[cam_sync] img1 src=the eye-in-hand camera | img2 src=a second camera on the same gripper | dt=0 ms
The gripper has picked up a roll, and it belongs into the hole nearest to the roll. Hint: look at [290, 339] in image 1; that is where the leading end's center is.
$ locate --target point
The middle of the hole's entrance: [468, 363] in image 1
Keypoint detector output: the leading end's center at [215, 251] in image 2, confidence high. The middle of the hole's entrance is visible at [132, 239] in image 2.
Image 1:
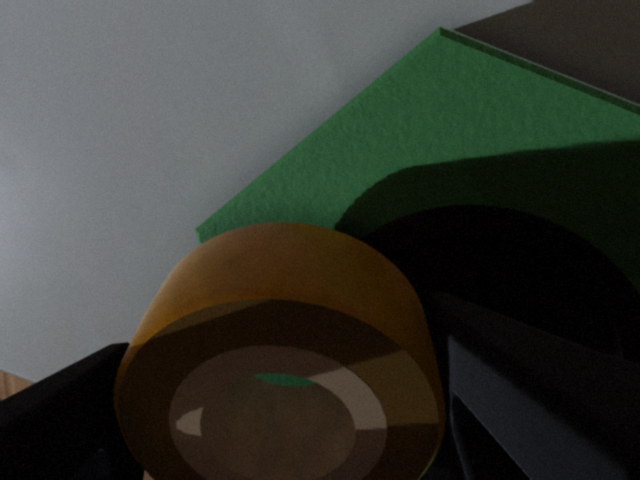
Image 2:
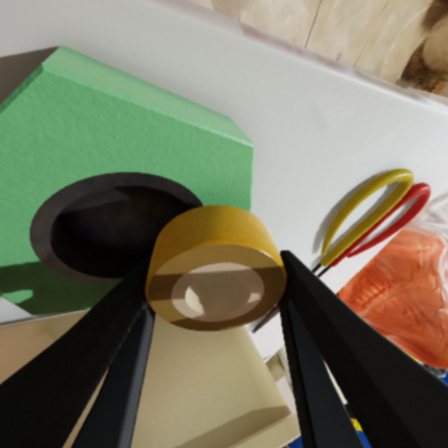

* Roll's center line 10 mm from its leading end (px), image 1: [284, 384]
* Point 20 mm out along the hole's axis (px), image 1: [461, 448]
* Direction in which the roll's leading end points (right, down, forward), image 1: [0.04, -0.48, 0.88]
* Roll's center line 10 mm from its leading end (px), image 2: [216, 273]
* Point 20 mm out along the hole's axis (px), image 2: [135, 291]
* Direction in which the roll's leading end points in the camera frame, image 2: [-0.11, -0.55, 0.83]
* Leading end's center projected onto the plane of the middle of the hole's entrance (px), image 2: [208, 234]
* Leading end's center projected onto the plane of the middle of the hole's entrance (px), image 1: [307, 314]
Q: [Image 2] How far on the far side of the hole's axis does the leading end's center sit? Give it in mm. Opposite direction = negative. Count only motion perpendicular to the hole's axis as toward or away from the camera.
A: 7.9
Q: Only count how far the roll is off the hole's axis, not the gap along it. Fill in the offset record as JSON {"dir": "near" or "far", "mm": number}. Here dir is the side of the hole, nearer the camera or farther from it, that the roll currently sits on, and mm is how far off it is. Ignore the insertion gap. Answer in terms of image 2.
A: {"dir": "far", "mm": 7.9}
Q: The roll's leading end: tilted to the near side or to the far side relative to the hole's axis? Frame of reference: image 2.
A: Far side
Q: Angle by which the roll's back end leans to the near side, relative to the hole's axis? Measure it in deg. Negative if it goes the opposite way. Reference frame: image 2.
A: 10
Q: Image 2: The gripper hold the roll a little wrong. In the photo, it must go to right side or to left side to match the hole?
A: Left side
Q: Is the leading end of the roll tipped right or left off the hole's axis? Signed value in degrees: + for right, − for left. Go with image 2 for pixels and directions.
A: 14
